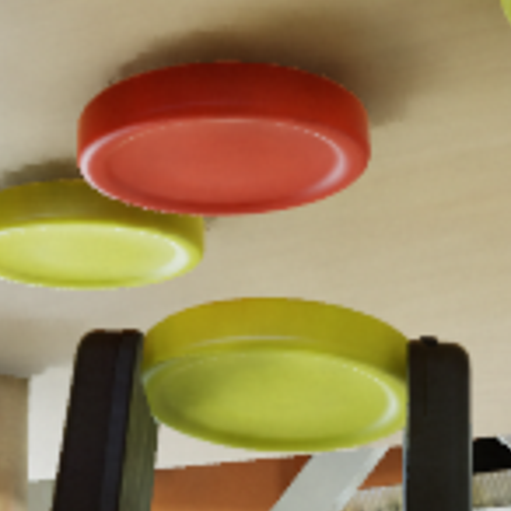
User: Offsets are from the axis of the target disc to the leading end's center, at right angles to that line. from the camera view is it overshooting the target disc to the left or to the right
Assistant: to the right
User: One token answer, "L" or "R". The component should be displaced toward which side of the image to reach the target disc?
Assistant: L
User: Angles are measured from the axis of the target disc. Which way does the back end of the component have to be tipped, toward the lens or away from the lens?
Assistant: Away from the lens
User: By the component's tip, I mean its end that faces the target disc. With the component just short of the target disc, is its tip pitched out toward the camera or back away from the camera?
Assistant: Back away from the camera
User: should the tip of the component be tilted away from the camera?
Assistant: no
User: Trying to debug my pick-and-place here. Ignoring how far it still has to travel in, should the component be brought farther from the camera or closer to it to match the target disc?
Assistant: Closer
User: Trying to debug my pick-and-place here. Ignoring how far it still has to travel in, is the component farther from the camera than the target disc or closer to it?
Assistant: Farther
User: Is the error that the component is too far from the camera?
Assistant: Yes
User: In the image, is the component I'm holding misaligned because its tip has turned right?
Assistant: Yes
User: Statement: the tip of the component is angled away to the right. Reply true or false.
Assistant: true
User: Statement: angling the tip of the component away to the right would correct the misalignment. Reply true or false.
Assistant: false
